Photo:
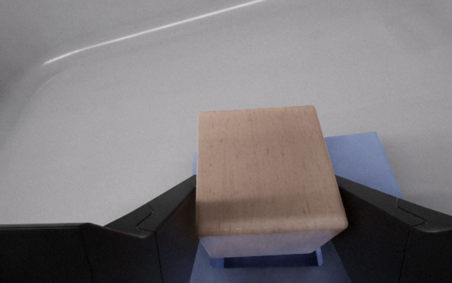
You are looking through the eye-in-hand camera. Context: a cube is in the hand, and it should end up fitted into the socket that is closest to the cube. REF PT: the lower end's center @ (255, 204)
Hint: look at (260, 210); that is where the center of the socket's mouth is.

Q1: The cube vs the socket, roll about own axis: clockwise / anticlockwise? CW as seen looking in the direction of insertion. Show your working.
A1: Across its lower end, its midline runs from (209, 206) to (302, 201)
Matched to the socket, that would run from (209, 204) to (303, 204)
So it's rolled about 3° anticlockwise
Answer: anticlockwise

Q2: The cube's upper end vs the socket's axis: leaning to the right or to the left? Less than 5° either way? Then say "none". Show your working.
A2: Lower end at (255, 204)
30 mm back along its center line: (260, 178)
If it were straight, that would be at (245, 174)
The difference has a component of 12.6 px to the right
At about 2.59 px/mm, that's 12.6 / 2.59 = 4.9 mm
Its upper end leans asin(4.9 / 30) = 9° that way, so its lower end points to the left
Answer: right

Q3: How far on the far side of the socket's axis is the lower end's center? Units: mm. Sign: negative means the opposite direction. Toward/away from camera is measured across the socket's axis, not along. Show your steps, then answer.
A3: Lower end at (255, 204), socket at (260, 210)
Gap along the axis ≈ 6.9 mm
Pushed straight in, it lands at (257, 209)
Its miss has a component of 2.1 px further from the camera
Scale that way ≈ 1.93 px/mm
Offset = 2.1 / 1.93 = 1.1 mm
Answer: 1.1

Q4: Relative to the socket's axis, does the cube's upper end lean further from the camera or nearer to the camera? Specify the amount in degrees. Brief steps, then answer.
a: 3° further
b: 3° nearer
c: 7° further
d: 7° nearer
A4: Lower end at (255, 204)
30 mm back along its center line: (260, 178)
If it were straight, that would be at (245, 174)
The difference has a component of 8.4 px nearer to the camera
At about 2.29 px/mm, that's 8.4 / 2.29 = 3.7 mm
Its upper end leans asin(3.7 / 30) = 7° that way, so its lower end points further from the camera
Answer: d

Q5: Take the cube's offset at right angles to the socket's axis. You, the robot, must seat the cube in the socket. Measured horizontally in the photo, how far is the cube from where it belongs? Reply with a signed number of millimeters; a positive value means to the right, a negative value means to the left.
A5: -1.3 mm

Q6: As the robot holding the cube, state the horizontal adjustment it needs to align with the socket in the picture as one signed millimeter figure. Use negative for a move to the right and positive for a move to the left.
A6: -1.3 mm

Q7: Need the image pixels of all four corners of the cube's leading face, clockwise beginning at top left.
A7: (208, 164), (294, 159), (313, 253), (209, 258)

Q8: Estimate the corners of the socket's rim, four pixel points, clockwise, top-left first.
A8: (214, 170), (304, 161), (323, 265), (209, 268)

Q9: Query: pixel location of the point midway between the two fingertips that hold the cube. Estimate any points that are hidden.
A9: (253, 185)

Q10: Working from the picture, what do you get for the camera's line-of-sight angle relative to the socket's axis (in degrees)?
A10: 22°

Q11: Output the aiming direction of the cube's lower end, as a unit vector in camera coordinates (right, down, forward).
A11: [0.04, 0.53, 0.85]

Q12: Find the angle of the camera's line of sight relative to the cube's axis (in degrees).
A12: 19°

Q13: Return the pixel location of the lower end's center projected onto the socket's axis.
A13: (259, 205)
